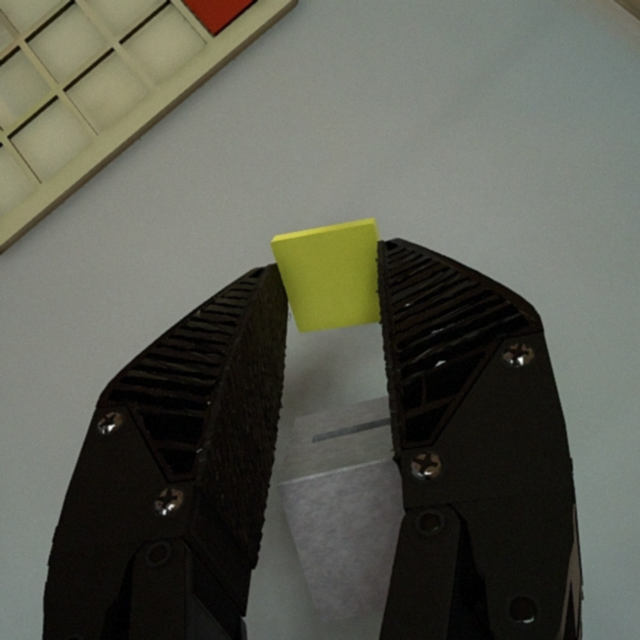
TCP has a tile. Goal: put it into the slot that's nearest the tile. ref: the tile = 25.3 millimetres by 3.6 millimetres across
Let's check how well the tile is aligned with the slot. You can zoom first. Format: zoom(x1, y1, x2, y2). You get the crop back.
zoom(200, 110, 540, 450)
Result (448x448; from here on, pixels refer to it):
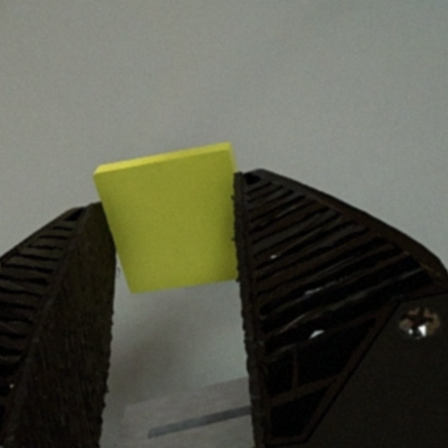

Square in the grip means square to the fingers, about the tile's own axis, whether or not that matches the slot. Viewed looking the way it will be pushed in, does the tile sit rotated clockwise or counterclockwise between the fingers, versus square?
clockwise

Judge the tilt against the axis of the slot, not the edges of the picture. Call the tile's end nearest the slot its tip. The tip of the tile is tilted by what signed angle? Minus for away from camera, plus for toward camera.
-15°

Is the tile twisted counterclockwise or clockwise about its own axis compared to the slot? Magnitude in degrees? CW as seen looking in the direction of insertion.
Clockwise, 12 deg

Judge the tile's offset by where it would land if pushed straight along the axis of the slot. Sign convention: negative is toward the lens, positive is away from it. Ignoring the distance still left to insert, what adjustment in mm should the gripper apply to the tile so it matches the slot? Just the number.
-3

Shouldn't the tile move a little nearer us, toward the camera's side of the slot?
Yes

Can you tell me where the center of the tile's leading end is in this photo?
x=195, y=280

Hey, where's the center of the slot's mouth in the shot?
x=214, y=418

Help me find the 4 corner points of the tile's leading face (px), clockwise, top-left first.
x=134, y=284, x=261, y=266, x=259, y=276, x=130, y=294

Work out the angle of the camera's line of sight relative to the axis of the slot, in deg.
69 deg

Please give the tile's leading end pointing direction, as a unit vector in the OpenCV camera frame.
[0.26, 0.86, 0.44]

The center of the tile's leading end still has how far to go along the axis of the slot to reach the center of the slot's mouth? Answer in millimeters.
26 mm

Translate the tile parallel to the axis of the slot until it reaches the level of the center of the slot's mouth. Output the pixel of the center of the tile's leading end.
x=230, y=408

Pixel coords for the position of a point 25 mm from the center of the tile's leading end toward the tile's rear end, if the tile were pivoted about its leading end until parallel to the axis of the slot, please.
x=159, y=152
